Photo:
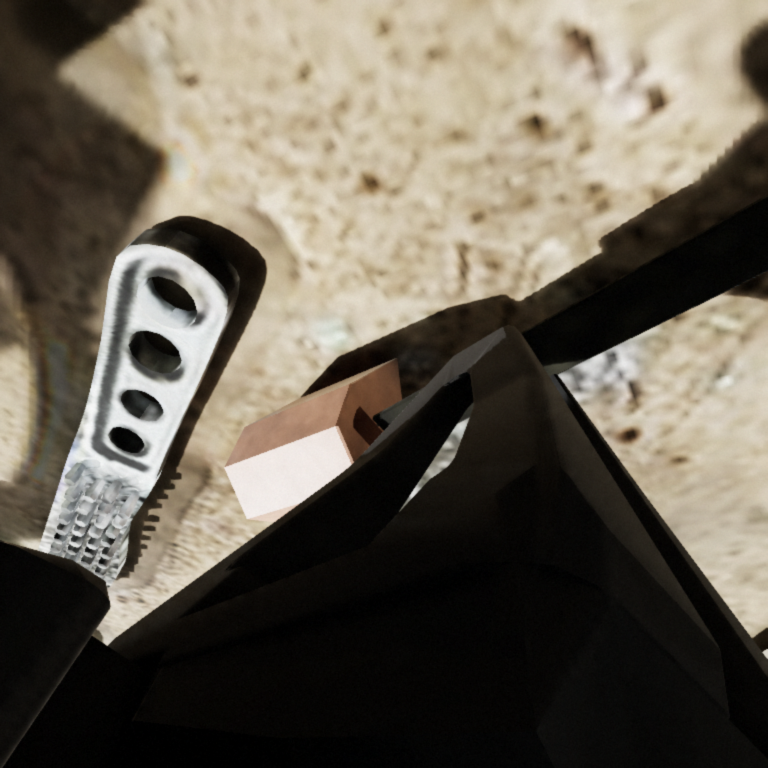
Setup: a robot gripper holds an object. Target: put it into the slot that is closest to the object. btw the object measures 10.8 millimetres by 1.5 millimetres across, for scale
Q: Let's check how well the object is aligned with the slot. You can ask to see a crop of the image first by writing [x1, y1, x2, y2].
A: [320, 370, 450, 500]
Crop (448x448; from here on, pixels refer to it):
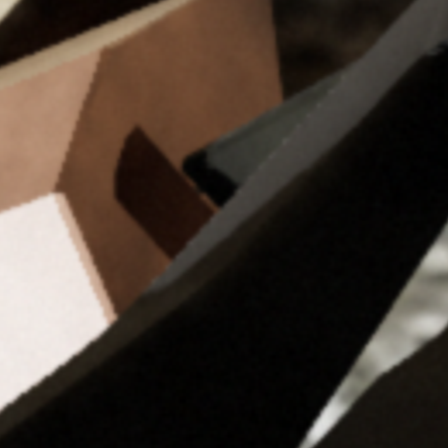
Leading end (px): (234, 219)
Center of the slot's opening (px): (191, 233)
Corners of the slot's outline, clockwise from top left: (132, 118), (266, 272), (249, 347), (108, 191)
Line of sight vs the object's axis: 52.4°
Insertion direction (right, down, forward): [-0.81, 0.32, 0.50]
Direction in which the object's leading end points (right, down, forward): [-0.70, 0.42, 0.58]
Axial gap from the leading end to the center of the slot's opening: 4.8 mm
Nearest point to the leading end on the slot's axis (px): (249, 213)
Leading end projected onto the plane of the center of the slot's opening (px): (175, 239)

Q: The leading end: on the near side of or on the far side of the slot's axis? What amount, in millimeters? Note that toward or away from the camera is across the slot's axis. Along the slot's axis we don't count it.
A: 2.1 mm to the near side

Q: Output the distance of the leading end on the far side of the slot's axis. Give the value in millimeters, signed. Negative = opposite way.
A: -2.1

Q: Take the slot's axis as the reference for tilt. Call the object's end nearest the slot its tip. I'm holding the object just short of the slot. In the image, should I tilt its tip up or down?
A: Up

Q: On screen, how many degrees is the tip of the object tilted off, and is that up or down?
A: 6.9°, down

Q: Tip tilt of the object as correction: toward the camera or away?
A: As correction, the tip should be tilted 6.8° toward the camera.

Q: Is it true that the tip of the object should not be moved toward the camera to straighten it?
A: No

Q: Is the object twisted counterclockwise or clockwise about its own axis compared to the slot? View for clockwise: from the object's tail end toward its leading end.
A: Clockwise
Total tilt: 9.7°
